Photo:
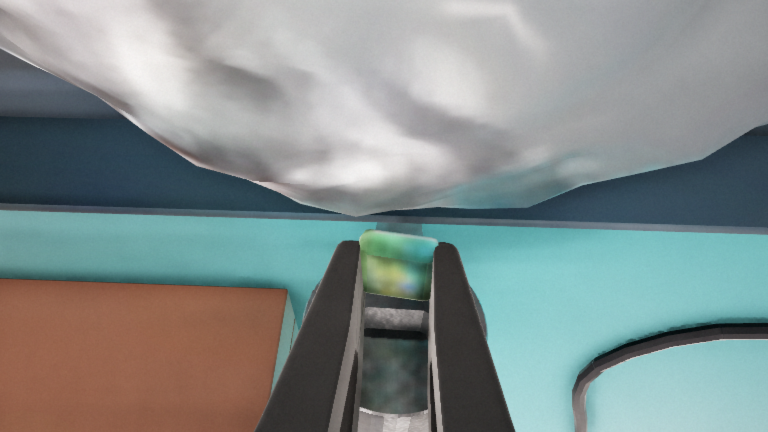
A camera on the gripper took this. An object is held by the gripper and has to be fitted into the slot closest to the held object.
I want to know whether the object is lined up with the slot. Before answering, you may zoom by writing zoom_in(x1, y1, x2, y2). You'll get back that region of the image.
zoom_in(310, 210, 500, 400)
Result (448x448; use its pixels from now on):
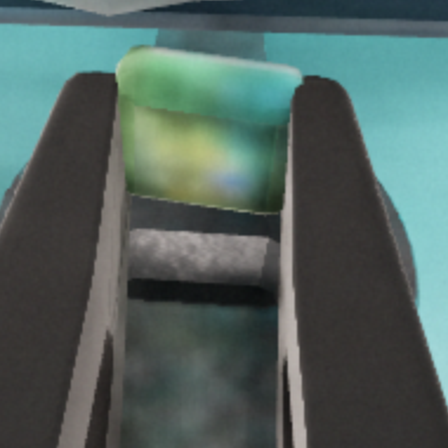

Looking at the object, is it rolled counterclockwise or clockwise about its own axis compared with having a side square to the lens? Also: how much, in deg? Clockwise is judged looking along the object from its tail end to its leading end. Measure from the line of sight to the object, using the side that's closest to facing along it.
5 degrees clockwise

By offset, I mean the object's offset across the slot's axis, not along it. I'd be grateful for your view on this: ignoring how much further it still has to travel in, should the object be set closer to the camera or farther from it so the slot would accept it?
farther

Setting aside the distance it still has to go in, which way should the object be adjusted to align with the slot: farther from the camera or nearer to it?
Farther

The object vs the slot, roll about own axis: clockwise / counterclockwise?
Clockwise

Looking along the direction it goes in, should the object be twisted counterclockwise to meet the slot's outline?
Yes.

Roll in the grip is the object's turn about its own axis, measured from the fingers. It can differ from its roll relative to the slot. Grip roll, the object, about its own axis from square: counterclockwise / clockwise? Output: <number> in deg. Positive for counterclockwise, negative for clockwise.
-6

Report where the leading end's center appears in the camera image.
(203, 187)

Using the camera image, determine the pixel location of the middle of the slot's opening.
(201, 268)

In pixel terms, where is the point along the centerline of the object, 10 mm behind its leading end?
(209, 106)

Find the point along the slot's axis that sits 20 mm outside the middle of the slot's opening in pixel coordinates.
(218, 124)

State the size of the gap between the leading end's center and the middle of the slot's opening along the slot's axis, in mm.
13.4

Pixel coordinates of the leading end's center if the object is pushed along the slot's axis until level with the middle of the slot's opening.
(193, 277)

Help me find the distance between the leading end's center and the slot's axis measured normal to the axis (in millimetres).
1.0
